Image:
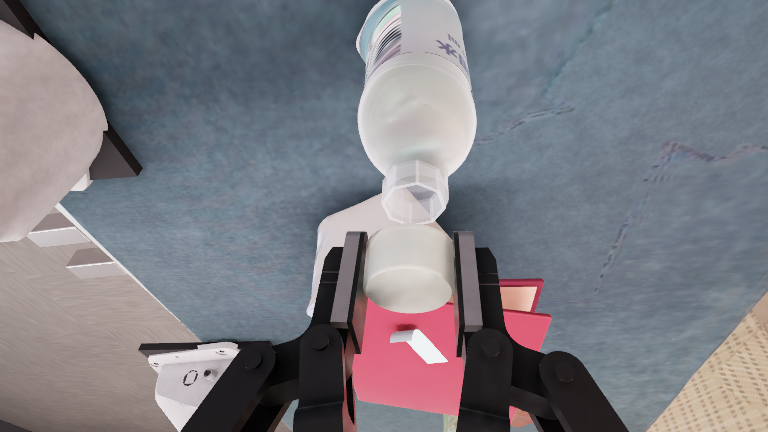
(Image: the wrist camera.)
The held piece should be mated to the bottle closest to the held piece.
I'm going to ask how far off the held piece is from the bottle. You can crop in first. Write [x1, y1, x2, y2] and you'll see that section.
[310, 120, 530, 340]
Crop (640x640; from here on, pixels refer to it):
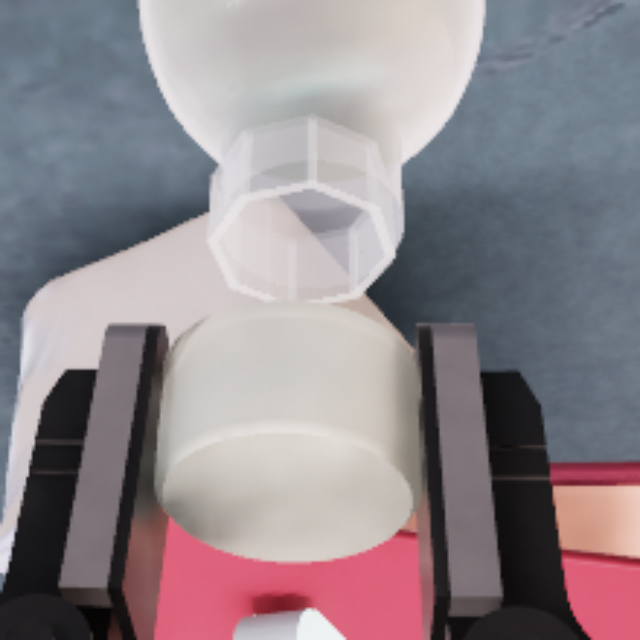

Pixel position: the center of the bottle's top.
(301,249)

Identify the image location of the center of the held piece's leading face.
(289,382)

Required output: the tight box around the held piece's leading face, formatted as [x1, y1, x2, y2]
[162, 300, 419, 452]

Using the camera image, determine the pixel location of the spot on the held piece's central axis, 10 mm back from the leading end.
(287,450)

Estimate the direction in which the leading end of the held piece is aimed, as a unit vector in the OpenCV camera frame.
[0.06, -0.76, 0.65]

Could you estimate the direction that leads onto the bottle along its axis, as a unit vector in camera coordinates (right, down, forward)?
[0.05, -0.74, 0.67]

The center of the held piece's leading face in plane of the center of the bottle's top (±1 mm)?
No

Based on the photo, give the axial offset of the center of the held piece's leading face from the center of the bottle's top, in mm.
25.8 mm

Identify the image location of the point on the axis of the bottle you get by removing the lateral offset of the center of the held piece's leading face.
(300,398)

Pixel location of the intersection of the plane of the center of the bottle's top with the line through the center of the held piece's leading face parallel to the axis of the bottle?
(291,232)

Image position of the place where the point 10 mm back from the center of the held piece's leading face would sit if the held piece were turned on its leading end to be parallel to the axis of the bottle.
(289,449)

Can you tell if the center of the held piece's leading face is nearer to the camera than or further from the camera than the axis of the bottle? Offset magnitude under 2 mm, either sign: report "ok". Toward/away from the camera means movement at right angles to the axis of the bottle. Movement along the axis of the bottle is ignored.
Nearer

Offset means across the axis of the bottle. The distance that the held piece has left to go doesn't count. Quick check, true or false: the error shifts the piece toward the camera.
True

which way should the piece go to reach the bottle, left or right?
right

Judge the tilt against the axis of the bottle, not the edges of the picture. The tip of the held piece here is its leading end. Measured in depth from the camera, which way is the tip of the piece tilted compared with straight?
Toward the camera

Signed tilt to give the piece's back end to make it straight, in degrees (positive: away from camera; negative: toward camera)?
-2°
